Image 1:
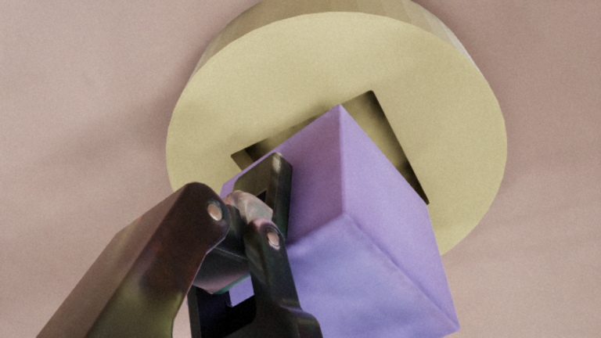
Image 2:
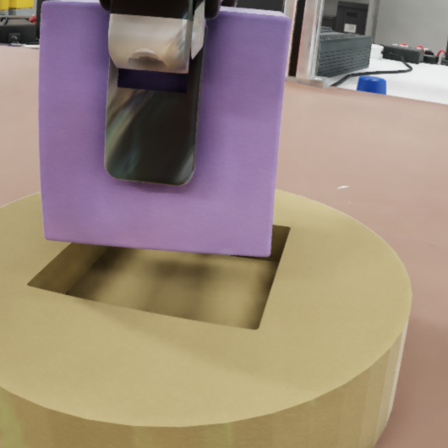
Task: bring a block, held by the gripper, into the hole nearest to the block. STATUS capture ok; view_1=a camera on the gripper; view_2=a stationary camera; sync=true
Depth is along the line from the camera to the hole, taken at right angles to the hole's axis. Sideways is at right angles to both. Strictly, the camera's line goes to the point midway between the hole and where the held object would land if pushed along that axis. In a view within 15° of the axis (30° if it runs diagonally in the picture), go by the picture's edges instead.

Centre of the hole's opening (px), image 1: (333, 180)
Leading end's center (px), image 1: (324, 193)
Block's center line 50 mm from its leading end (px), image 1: (323, 290)
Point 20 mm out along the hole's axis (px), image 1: (334, 210)
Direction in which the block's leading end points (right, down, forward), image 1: [0.05, -0.58, 0.81]
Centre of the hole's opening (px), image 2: (171, 254)
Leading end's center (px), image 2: (169, 208)
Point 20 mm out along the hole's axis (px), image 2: (171, 193)
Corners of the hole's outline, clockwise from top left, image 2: (25, 285), (116, 201), (291, 227), (257, 330)
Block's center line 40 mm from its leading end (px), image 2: (174, 77)
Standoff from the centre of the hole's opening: 13.0 mm
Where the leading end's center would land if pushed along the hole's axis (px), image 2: (169, 247)
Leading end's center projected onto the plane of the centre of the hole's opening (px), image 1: (324, 174)

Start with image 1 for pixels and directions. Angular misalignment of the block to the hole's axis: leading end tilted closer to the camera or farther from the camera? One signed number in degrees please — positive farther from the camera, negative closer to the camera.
1

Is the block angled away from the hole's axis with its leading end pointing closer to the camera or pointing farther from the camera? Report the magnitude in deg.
Farther, 1°

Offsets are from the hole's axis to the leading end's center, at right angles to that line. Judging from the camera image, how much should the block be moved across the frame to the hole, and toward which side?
3.8 mm toward the right

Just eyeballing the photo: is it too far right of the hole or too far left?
It's too far left.

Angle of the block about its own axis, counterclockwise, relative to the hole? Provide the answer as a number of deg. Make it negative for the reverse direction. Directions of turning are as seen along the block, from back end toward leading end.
11

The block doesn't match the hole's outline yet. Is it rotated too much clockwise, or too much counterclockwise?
It's rotated too much counterclockwise.

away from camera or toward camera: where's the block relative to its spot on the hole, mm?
toward camera, 3.1 mm

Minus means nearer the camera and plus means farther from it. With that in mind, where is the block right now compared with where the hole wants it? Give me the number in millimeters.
-3.1 mm
